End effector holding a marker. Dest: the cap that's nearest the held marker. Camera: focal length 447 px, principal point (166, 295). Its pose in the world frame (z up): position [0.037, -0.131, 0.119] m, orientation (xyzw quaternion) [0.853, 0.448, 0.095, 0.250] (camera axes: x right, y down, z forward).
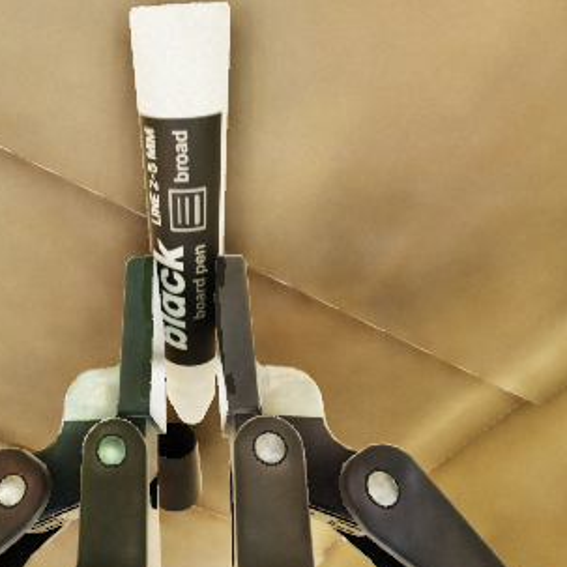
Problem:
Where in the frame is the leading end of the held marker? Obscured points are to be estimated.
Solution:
(191, 413)

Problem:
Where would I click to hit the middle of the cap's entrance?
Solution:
(173, 440)

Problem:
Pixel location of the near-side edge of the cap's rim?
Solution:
(173, 459)

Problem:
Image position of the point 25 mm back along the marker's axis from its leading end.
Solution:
(189, 354)

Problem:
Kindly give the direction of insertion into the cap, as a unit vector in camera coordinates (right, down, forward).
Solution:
[0.03, 0.86, 0.50]

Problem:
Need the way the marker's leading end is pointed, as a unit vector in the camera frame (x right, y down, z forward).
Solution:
[0.05, 0.83, 0.56]

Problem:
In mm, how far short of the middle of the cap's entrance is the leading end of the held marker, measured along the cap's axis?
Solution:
8 mm

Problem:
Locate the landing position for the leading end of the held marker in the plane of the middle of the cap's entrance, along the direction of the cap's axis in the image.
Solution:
(191, 431)

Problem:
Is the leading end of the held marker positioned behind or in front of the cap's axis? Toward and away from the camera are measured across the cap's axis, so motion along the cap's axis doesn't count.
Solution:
Behind

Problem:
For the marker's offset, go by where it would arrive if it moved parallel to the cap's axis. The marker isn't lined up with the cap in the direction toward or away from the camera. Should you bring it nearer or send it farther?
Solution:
Nearer

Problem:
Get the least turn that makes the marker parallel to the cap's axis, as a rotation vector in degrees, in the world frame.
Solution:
[-2, -3, -1]

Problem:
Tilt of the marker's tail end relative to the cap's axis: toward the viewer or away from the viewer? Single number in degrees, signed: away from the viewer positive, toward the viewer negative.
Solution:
-3.6

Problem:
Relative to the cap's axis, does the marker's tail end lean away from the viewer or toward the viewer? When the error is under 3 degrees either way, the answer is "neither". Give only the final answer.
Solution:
Toward

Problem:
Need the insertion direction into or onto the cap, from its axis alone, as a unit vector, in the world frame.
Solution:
[0.83, -0.55, 0.01]

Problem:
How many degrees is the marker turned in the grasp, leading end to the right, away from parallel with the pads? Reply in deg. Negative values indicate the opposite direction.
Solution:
-1.2
